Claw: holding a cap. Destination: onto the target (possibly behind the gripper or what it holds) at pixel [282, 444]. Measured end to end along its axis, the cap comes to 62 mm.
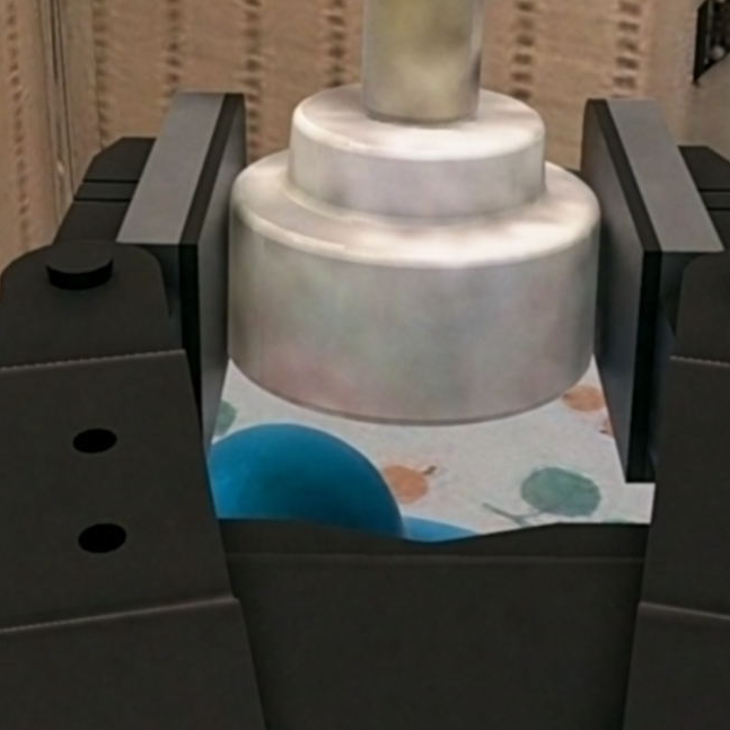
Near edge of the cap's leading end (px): (412, 432)
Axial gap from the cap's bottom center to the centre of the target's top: 22.7 mm
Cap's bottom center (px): (408, 346)
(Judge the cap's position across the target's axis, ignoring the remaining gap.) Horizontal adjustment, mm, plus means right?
-12.9 mm
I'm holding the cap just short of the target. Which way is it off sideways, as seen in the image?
Right.
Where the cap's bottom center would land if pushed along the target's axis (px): (397, 542)
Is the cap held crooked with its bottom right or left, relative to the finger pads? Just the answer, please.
Left
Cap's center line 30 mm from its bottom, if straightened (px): (423, 58)
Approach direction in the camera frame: [-0.05, 0.95, 0.30]
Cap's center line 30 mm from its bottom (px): (422, 51)
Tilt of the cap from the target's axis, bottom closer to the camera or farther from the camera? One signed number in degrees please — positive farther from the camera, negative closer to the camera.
-4
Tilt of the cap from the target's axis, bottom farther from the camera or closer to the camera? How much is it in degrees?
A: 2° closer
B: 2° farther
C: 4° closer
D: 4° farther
C
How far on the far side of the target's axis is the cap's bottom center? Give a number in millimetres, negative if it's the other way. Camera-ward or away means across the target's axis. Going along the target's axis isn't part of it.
-17.9
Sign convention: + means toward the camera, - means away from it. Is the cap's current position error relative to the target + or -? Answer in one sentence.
The error is +.
